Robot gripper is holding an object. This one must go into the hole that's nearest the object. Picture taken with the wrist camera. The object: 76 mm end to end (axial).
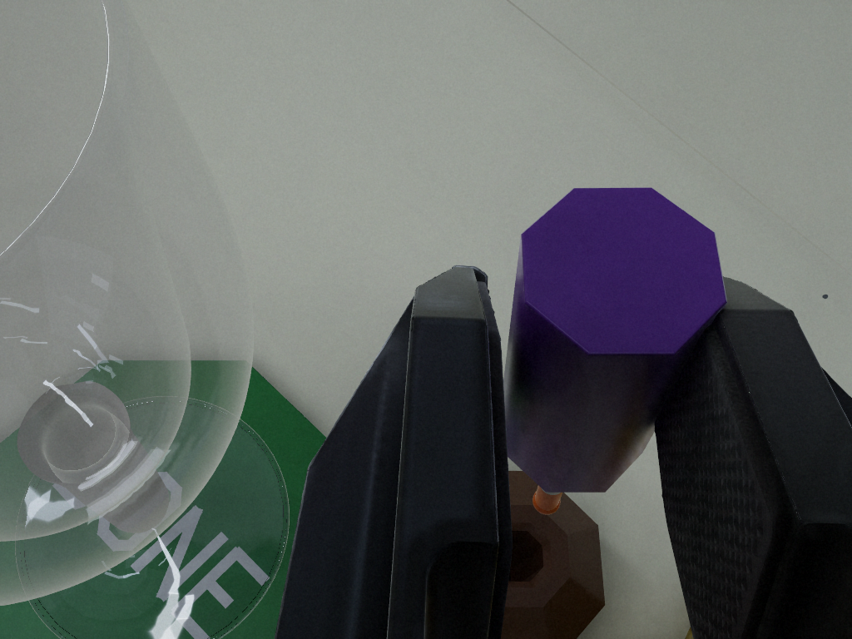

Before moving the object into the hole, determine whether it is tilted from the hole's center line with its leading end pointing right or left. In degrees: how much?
Right, 8 degrees
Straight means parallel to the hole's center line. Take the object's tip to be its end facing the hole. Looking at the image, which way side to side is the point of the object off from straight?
Right
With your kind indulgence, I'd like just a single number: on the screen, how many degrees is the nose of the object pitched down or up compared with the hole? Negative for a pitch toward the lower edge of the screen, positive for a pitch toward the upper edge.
-4°
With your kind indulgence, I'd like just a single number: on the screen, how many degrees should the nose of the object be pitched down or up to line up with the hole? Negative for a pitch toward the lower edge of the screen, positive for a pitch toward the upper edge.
+4°
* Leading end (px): (545, 504)
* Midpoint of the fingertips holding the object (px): (585, 279)
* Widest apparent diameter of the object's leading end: 26 px
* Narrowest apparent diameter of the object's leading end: 24 px
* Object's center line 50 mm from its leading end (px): (584, 382)
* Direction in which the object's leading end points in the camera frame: [0.03, 0.47, 0.88]
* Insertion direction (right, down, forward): [-0.10, 0.41, 0.90]
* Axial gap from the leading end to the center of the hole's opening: 49.2 mm
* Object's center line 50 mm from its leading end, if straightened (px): (643, 409)
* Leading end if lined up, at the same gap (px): (578, 506)
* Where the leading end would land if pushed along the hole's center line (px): (494, 553)
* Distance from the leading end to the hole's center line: 5.7 mm
